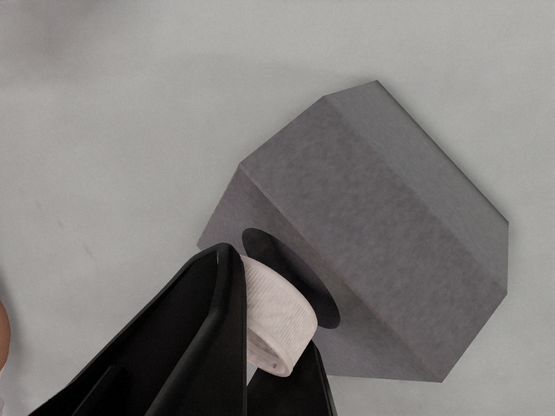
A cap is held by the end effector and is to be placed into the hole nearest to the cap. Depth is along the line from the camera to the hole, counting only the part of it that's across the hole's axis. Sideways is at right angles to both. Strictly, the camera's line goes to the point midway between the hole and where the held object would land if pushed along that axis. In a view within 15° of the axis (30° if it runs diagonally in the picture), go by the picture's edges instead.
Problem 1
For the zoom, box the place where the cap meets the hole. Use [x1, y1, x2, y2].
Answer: [160, 140, 390, 370]
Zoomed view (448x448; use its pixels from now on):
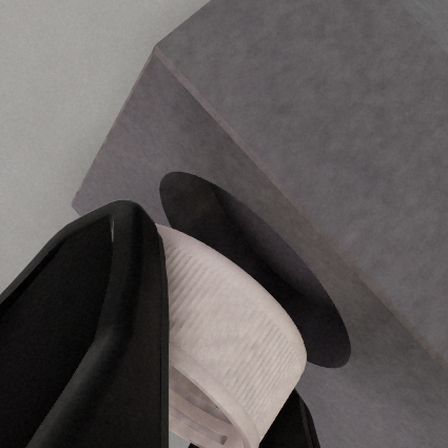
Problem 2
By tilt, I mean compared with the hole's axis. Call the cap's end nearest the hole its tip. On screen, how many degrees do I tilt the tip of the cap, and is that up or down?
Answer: 8.9°, down
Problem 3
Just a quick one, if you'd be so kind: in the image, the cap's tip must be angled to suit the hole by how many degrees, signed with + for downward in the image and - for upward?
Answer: +8.9°
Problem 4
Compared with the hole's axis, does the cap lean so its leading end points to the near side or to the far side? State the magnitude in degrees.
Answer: Far side, 3.4°
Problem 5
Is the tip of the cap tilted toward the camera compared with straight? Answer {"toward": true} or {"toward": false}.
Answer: {"toward": false}
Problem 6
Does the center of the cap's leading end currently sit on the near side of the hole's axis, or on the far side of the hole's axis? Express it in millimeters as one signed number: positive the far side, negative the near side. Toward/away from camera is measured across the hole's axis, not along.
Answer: -1.1
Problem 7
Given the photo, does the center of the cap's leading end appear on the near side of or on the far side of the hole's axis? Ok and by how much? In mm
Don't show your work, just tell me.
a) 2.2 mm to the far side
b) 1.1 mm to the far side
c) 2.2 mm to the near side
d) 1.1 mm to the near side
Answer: d
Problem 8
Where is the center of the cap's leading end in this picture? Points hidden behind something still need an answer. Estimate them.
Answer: (213, 294)
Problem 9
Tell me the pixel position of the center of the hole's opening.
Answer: (250, 271)
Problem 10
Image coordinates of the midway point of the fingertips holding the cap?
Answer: (131, 355)
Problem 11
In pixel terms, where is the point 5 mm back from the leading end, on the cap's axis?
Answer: (191, 325)
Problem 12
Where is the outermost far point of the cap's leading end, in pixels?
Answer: (190, 319)
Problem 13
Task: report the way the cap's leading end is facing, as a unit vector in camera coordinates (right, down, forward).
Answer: [0.56, -0.69, 0.46]
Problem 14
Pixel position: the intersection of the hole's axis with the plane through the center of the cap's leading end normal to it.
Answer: (218, 303)
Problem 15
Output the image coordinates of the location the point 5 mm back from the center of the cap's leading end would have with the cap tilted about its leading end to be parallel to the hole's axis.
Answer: (186, 321)
